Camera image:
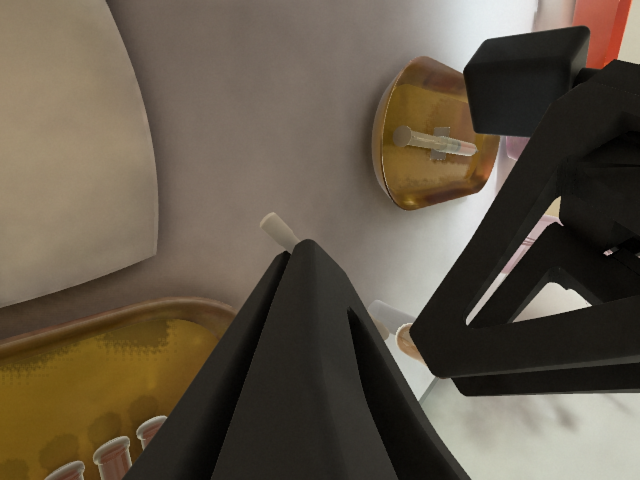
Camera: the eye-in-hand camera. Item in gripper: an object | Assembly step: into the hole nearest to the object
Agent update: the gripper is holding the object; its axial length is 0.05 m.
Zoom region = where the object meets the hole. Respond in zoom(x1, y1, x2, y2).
zoom(350, 290, 450, 390)
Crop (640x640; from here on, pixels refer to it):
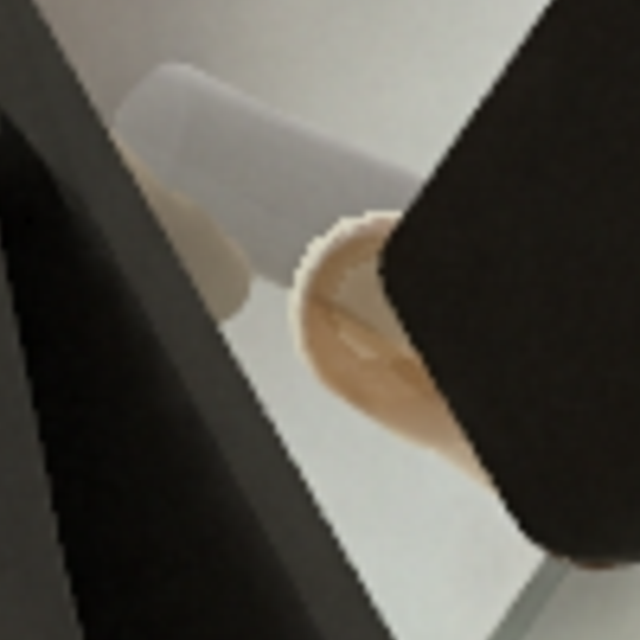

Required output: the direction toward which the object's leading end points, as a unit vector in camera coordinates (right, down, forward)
[0.54, 0.60, 0.59]

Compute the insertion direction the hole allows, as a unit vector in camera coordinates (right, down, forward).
[0.56, 0.50, 0.67]

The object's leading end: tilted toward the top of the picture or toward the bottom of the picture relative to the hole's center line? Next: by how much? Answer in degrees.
Can't tell exactly from this view: somewhere between 19° up and 14° down. A closer look or another angle would help.

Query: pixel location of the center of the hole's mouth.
(385,310)

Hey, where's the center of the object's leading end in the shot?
(209,284)

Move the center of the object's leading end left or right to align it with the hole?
Right

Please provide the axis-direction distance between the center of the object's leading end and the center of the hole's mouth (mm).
10.0

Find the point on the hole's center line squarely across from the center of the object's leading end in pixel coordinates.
(304,247)

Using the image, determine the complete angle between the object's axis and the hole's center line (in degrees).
8
